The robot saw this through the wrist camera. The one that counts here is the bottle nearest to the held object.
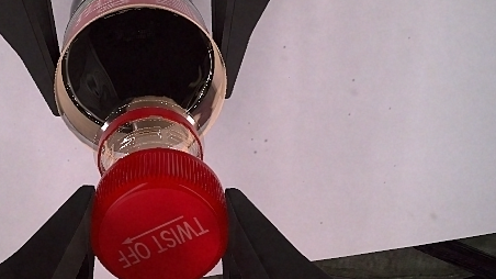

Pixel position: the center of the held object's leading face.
[159, 203]
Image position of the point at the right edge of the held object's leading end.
[224, 197]
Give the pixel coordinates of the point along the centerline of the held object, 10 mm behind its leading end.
[159, 231]
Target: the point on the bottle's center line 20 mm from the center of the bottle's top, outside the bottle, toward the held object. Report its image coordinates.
[160, 237]
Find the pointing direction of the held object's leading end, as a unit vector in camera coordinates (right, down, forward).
[-0.01, -0.39, 0.92]
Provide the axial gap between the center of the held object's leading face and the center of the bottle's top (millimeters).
16.7 mm
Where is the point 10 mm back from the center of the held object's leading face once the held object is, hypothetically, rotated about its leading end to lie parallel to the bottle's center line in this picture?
[163, 233]
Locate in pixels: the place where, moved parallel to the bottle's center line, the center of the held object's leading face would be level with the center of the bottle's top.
[154, 162]
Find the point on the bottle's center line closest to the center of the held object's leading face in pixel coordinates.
[159, 227]
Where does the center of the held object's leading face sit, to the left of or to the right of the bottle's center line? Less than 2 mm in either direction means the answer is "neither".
neither
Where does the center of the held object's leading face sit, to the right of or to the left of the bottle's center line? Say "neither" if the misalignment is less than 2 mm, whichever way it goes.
neither
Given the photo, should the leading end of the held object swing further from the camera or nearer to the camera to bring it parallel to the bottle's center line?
Nearer
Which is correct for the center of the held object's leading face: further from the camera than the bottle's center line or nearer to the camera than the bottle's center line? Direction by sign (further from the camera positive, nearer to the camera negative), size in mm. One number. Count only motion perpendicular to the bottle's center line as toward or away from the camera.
-6.9
